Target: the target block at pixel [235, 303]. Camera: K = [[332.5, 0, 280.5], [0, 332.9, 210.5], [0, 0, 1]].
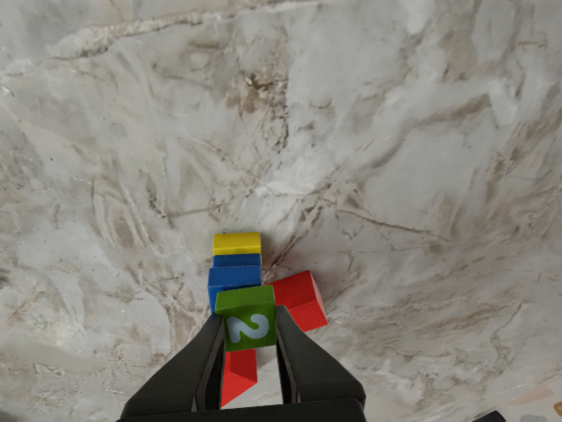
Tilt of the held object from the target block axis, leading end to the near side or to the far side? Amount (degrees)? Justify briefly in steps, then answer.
Leading end at (248, 309)
10 mm back along its center line: (248, 322)
If it were straight, that would be at (249, 325)
The difference has a component of 2.4 px to the near side
At about 1.26 px/mm, that's 2.4 / 1.26 = 1.9 mm
Its back end leans asin(1.9 / 10) = 11° that way, so its leading end points to the far side
Final answer: far side, 11°

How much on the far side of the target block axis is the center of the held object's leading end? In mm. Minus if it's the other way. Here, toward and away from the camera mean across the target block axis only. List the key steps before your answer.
Leading end at (248, 309), target block at (235, 303)
Gap along the axis ≈ 4.8 mm
Pushed straight on, it lands at (248, 301)
Its miss has a component of 0.8 px to the near side
Scale that way ≈ 1.24 px/mm
Offset = 0.8 / 1.24 = 0.6 mm
Final answer: -0.6

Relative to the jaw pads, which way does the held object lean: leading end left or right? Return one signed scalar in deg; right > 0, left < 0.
0

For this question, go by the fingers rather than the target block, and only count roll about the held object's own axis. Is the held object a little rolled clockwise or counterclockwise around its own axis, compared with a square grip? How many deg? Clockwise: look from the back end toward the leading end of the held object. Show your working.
Across its leading end, its midline runs from (221, 313) to (275, 305)
Square in the fingers, that would run from (221, 310) to (275, 307)
So it's rolled about 6° counterclockwise
Final answer: counterclockwise, 6°

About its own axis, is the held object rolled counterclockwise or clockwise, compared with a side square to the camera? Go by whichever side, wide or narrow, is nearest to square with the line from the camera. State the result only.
counterclockwise

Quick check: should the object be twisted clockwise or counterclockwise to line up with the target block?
clockwise

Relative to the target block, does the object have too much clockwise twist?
No.
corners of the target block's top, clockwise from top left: (206, 287), (261, 283), (262, 318), (211, 321)
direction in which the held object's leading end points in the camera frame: [-0.09, -0.40, 0.91]
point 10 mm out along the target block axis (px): (235, 318)
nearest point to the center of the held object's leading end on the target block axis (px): (235, 310)
